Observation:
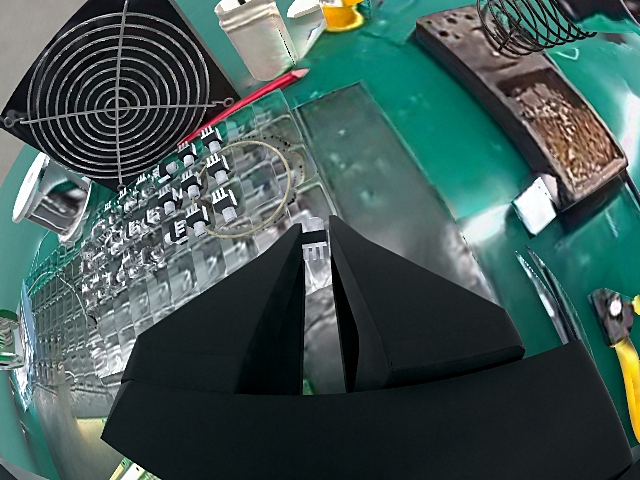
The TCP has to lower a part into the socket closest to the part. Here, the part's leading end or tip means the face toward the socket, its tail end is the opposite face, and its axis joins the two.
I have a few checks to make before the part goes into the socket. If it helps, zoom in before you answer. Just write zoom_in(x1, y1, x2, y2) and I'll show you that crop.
zoom_in(270, 210, 390, 330)
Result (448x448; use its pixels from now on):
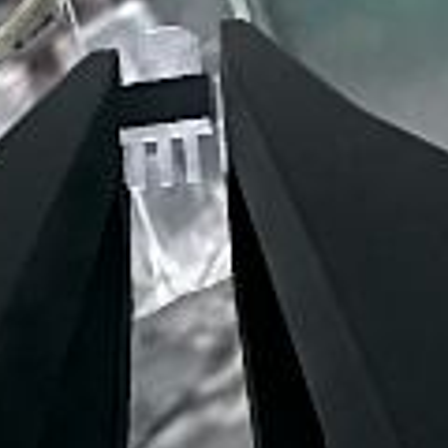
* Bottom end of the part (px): (184, 128)
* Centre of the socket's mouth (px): (217, 161)
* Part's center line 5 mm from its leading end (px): (172, 115)
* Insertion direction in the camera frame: [0.25, 0.26, 0.93]
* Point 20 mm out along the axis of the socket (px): (171, 114)
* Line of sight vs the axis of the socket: 18 deg
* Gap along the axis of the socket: 10.5 mm
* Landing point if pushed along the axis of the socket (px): (207, 151)
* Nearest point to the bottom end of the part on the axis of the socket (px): (195, 138)
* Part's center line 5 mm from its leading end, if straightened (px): (171, 116)
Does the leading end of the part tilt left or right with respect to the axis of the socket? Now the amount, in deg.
1 deg left
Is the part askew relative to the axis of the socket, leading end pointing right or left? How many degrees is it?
1 deg left
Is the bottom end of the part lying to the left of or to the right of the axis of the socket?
Left
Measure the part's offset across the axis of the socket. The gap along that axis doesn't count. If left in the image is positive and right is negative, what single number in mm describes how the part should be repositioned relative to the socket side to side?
-1.1 mm
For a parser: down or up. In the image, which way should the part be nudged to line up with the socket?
down
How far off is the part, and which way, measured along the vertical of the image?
1.1 mm toward the top
